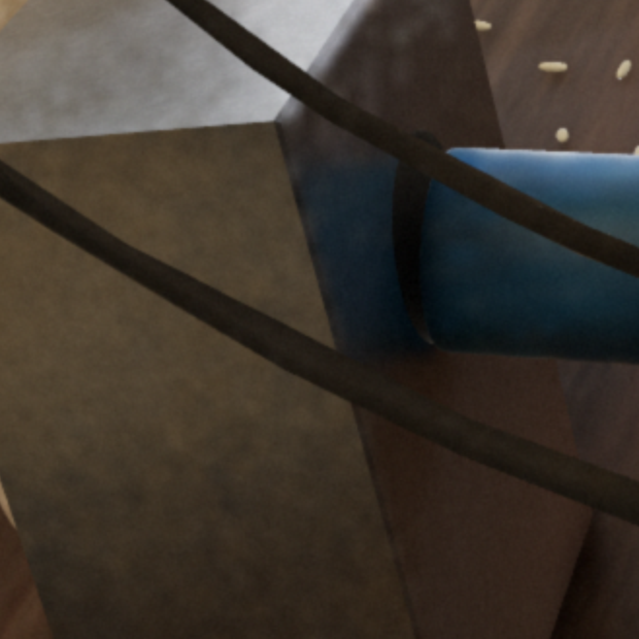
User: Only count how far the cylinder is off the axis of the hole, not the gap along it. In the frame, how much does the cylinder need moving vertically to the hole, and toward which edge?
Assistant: 2.1 mm, toward the top edge

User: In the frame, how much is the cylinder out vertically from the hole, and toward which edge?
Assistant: 2.1 mm, toward the bottom edge

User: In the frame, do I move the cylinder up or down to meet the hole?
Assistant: up

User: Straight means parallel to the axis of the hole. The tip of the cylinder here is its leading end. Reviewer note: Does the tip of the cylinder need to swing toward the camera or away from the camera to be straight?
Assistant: The tip needs to swing 4° away from the camera.

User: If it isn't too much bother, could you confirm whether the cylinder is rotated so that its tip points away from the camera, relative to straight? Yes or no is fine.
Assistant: No

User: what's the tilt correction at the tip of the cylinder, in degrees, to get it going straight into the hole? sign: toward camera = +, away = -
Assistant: -4°

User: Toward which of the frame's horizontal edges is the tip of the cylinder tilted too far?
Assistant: Toward the top edge

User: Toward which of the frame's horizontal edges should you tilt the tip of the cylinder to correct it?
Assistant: Toward the bottom edge
